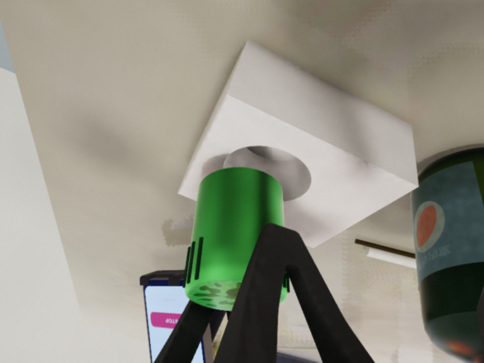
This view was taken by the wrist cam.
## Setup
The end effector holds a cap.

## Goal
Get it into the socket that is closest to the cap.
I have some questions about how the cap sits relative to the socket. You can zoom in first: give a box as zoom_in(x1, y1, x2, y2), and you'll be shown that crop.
zoom_in(80, 83, 360, 363)
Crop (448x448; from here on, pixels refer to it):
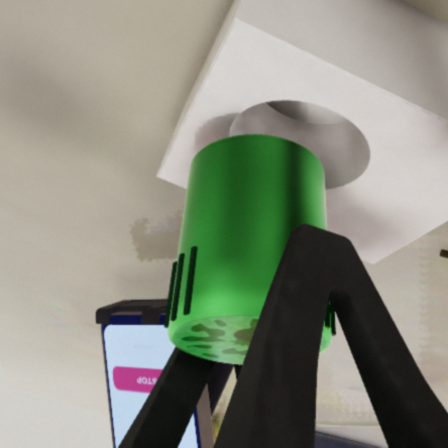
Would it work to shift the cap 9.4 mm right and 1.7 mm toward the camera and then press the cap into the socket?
No. Tilt the cap's tail end 10° left, pivoting on its leading end. Then make that move, and guide it straight in.
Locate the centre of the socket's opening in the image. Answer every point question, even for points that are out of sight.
(298, 149)
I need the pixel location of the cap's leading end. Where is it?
(256, 175)
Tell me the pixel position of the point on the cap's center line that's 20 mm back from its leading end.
(253, 241)
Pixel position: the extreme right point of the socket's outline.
(367, 166)
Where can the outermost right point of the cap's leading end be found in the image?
(322, 181)
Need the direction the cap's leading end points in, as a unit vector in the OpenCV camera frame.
[0.03, -0.80, 0.60]
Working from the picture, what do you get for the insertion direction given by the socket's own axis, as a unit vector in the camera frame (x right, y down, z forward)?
[0.21, -0.79, 0.58]
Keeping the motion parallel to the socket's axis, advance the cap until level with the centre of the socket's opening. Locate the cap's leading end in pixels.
(265, 145)
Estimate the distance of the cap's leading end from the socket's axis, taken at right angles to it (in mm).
9.6 mm
